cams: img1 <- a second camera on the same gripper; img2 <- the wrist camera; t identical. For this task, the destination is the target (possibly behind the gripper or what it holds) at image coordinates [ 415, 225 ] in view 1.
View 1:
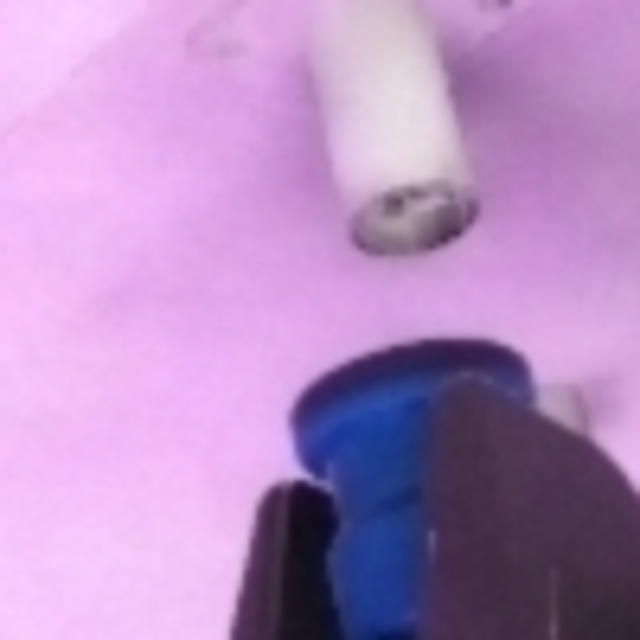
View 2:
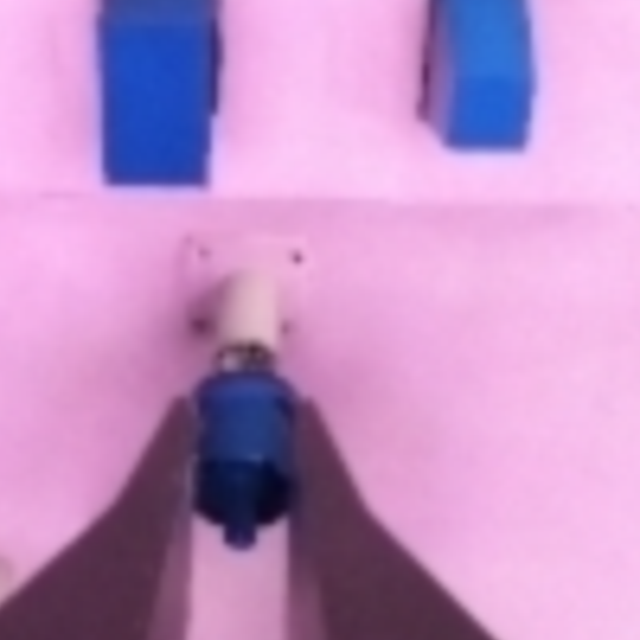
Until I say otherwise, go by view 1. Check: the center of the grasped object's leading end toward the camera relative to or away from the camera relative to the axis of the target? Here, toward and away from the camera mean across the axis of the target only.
Toward
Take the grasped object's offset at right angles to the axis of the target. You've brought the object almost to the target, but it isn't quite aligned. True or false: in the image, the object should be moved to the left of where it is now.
False
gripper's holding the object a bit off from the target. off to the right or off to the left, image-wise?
to the left
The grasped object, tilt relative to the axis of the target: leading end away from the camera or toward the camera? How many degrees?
Toward, 1°
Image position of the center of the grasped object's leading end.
(408,389)
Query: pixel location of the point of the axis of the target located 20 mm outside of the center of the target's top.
(491,525)
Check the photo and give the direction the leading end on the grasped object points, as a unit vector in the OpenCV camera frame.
[-0.21, -0.84, 0.50]
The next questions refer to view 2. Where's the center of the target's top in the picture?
(246,365)
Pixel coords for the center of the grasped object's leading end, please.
(244,406)
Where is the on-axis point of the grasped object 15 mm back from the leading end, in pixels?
(241,497)
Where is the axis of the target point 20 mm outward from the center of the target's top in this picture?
(244,477)
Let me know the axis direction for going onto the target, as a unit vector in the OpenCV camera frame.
[0.07, -0.59, 0.81]
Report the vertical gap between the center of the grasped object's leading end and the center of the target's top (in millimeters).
11.8 mm
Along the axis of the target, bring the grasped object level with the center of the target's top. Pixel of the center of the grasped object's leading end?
(245,342)
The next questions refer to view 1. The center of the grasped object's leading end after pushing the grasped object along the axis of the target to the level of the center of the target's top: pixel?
(366,213)
